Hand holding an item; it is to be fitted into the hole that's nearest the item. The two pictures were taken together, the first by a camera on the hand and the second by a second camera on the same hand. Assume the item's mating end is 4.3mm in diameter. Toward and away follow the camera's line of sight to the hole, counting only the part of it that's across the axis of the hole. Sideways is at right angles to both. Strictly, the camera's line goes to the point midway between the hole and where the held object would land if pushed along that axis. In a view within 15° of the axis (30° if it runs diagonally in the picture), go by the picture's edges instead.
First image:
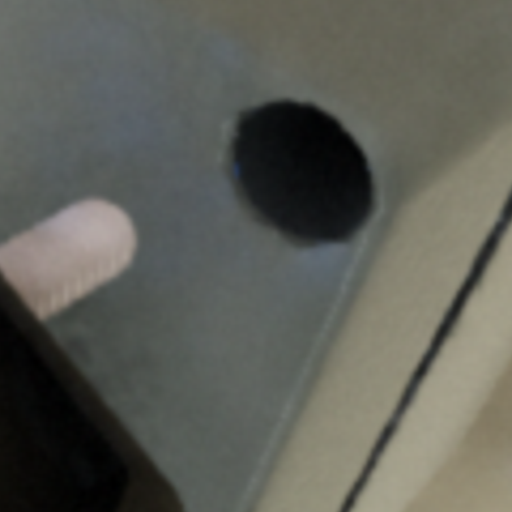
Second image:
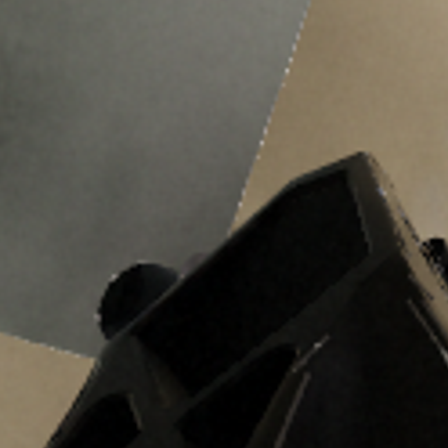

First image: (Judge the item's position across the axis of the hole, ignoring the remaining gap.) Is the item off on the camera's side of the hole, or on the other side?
the other side
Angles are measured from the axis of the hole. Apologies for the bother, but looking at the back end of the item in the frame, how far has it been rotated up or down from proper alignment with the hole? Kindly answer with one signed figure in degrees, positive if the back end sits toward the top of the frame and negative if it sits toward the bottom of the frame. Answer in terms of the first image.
+5°
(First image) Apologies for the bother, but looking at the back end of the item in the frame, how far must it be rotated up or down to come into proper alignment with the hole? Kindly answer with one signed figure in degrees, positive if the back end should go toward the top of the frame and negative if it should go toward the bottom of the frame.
-5°
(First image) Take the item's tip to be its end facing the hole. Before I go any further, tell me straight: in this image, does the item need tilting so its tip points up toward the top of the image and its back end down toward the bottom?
Yes
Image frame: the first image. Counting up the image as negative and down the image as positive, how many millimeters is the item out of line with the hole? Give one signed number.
-3.6 mm
